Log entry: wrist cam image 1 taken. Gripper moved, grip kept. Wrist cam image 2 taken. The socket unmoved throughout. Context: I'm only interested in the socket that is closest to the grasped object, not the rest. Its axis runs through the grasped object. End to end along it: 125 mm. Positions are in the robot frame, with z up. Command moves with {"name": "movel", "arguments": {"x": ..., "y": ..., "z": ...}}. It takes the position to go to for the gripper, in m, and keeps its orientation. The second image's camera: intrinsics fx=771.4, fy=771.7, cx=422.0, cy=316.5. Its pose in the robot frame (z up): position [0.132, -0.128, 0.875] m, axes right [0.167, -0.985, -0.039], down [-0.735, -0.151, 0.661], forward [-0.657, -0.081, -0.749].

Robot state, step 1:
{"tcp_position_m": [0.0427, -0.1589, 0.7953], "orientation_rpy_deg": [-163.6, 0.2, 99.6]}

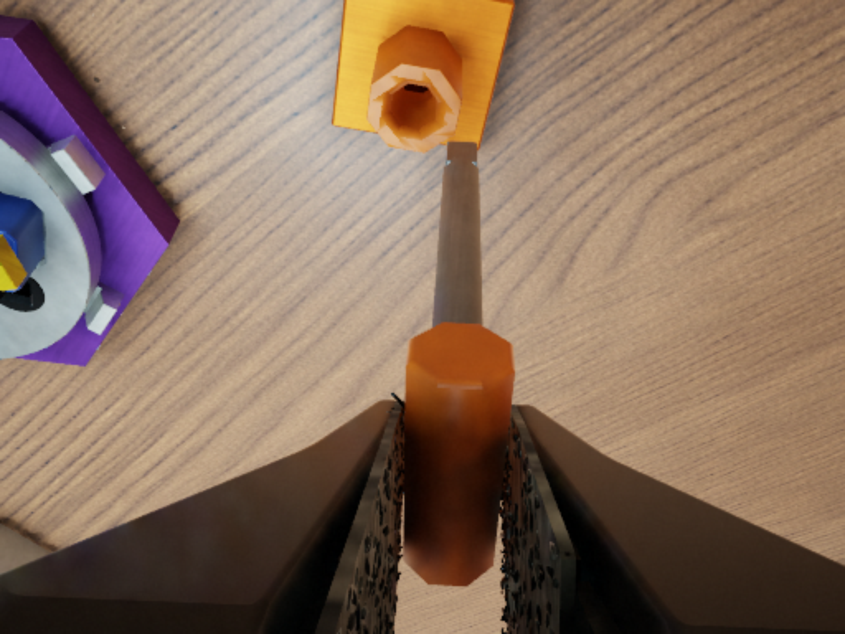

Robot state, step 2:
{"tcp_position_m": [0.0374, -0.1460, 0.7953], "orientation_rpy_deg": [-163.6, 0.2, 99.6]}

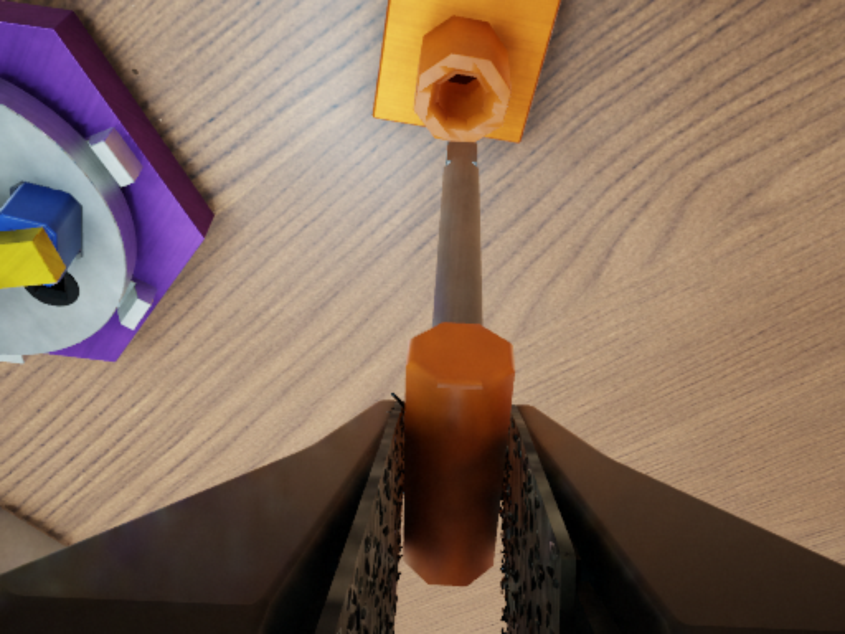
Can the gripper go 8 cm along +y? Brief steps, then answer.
Now at [0.0374, -0.1460, 0.7953]
Move by [0.0000, 0.0800, 0.0000]
x: 0.0374 + 0.0000 = 0.0374
y: -0.1460 + 0.0800 = -0.0660
z: 0.7953 + 0.0000 = 0.7953
=> {"name": "movel", "arguments": {"x": 0.0374, "y": -0.0660, "z": 0.7953}}
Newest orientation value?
[-163.6, 0.2, 99.6]
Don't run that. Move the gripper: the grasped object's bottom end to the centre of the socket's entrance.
{"name": "movel", "arguments": {"x": 0.0444, "y": -0.1446, "z": 0.7795}}
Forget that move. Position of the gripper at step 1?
[0.0427, -0.1589, 0.7953]
